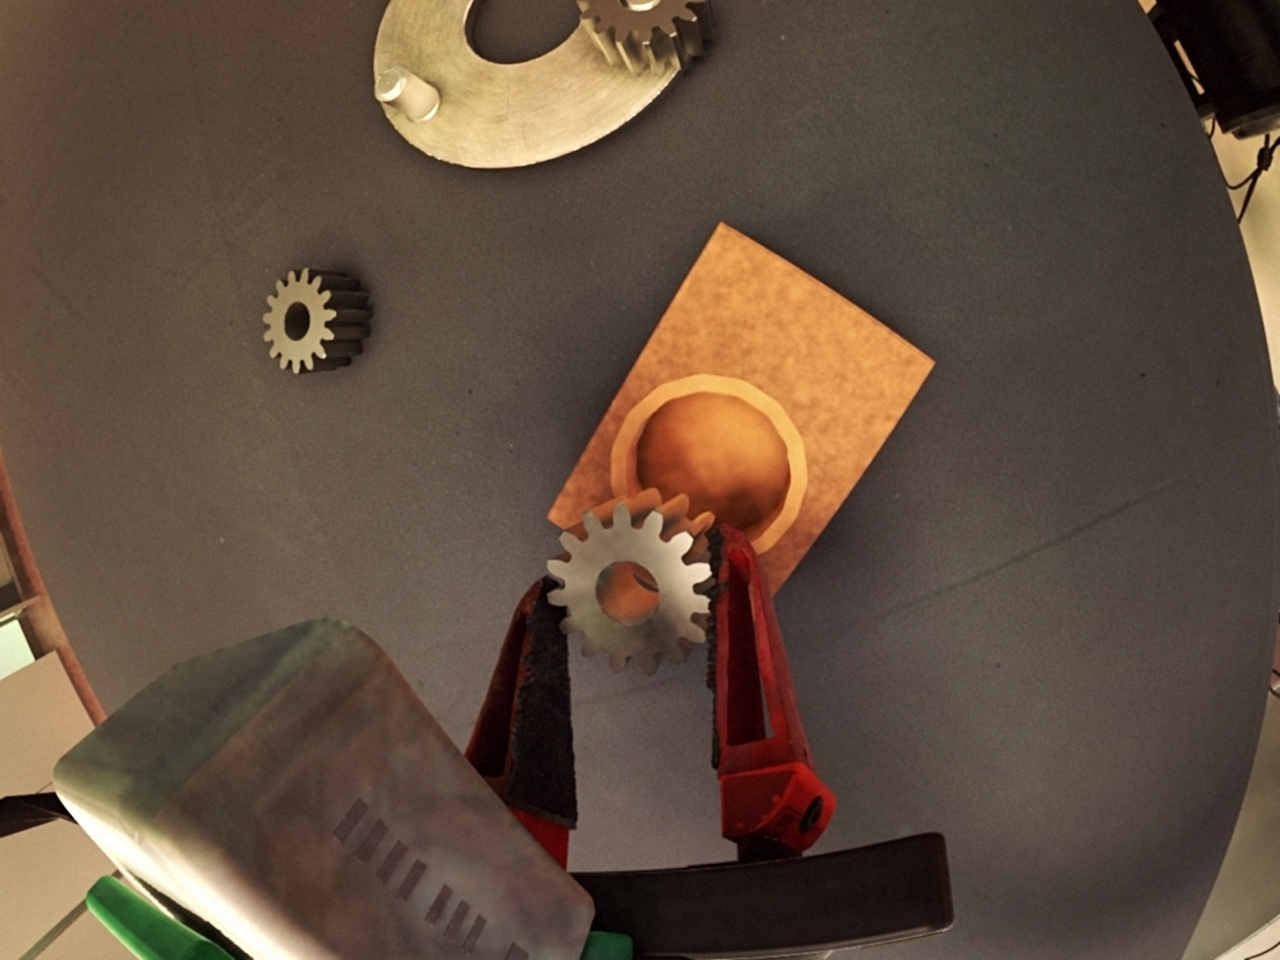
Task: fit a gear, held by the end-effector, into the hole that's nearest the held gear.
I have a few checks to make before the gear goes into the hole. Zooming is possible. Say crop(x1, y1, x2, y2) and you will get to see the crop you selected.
crop(480, 260, 1020, 800)
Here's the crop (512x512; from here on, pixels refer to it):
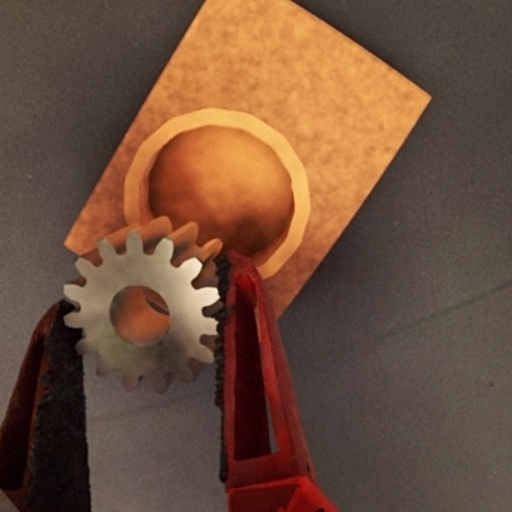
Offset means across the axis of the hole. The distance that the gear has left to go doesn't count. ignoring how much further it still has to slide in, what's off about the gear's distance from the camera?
it's too far
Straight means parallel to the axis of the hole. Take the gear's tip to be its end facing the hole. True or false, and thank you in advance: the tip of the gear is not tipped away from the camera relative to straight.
False
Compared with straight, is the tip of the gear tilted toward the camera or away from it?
The tip is tilted 3° away from the camera.
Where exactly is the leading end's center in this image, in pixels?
[168, 289]
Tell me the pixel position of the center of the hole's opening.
[215, 203]
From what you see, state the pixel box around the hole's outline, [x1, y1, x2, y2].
[138, 125, 294, 277]
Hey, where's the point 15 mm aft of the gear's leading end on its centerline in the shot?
[152, 304]
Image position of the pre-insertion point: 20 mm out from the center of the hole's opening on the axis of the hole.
[210, 220]
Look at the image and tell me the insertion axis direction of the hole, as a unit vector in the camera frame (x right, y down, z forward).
[0.19, -0.23, 0.96]
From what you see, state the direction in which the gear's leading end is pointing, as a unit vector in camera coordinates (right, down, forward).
[0.31, -0.12, 0.94]
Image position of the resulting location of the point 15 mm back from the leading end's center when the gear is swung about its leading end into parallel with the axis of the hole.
[159, 310]
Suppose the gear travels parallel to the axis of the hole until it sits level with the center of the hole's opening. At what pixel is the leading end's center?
[176, 270]
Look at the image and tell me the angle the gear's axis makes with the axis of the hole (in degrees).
9°
